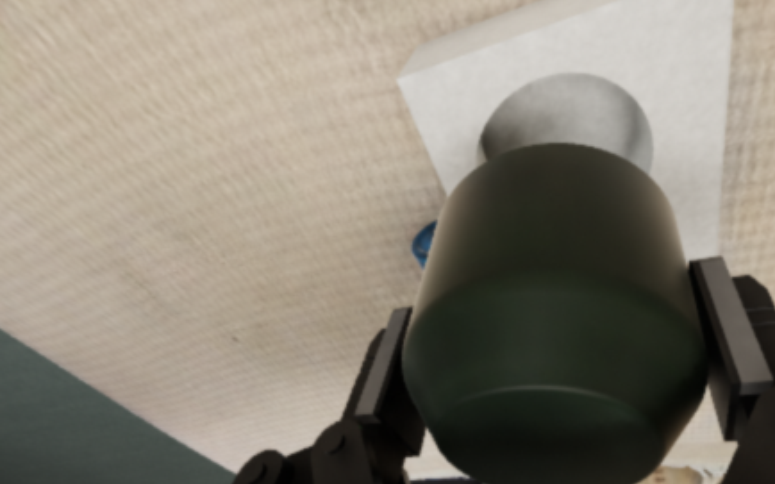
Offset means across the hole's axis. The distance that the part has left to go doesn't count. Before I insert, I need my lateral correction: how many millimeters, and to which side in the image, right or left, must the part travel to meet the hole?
7.6 mm, right
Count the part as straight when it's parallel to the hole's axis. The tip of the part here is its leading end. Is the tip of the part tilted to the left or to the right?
The tip is tilted to the right.
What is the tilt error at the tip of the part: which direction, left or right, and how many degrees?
Right, 4°
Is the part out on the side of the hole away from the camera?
No
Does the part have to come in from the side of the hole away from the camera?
No
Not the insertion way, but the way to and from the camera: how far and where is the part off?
5.6 mm too close to the camera
